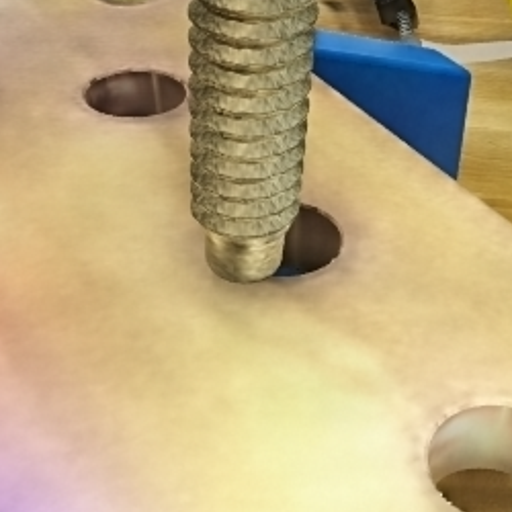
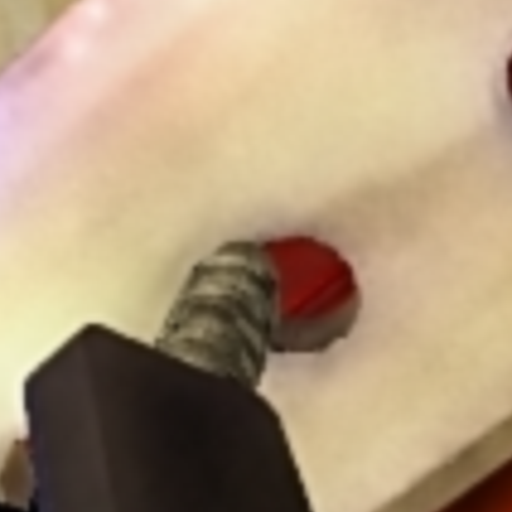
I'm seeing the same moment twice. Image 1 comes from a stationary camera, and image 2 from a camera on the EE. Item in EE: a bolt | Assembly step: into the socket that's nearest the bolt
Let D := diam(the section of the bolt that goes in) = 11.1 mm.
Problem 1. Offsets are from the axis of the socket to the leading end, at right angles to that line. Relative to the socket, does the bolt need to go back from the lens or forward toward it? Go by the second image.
Back from the lens, 1.4 mm.
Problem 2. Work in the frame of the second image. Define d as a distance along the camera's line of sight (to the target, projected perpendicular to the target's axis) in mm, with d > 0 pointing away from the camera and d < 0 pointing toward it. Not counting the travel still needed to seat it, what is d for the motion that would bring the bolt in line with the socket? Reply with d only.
1.4
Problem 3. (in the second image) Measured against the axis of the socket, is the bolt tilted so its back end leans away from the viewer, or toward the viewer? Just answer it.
away
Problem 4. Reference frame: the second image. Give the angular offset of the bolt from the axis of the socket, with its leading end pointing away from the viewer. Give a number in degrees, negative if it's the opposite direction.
-5
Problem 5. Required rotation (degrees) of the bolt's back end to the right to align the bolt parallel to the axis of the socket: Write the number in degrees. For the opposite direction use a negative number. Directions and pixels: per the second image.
1
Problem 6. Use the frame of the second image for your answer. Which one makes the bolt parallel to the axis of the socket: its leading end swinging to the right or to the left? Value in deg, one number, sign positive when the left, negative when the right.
1
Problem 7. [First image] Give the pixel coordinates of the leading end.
(243, 261)
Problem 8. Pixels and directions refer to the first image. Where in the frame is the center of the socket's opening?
(282, 237)
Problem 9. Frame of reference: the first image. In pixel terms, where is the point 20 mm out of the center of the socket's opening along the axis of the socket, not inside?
(278, 84)
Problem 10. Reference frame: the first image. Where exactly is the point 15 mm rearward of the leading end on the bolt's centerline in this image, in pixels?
(247, 151)
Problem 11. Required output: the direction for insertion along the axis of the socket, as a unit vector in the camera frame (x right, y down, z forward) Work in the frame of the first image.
[-0.10, 0.75, 0.65]
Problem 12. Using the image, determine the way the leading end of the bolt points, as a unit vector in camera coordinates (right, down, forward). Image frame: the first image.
[-0.18, 0.71, 0.68]
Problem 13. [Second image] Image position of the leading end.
(243, 270)
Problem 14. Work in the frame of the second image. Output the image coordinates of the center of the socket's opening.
(297, 296)
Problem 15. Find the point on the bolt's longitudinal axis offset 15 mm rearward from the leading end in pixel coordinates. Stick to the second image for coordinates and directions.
(218, 332)
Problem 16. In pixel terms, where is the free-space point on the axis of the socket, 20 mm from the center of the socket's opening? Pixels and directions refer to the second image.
(279, 370)
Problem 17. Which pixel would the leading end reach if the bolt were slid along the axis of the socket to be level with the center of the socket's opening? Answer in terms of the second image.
(244, 268)
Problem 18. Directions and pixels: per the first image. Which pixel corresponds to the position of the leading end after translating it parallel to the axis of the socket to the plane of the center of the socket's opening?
(243, 267)
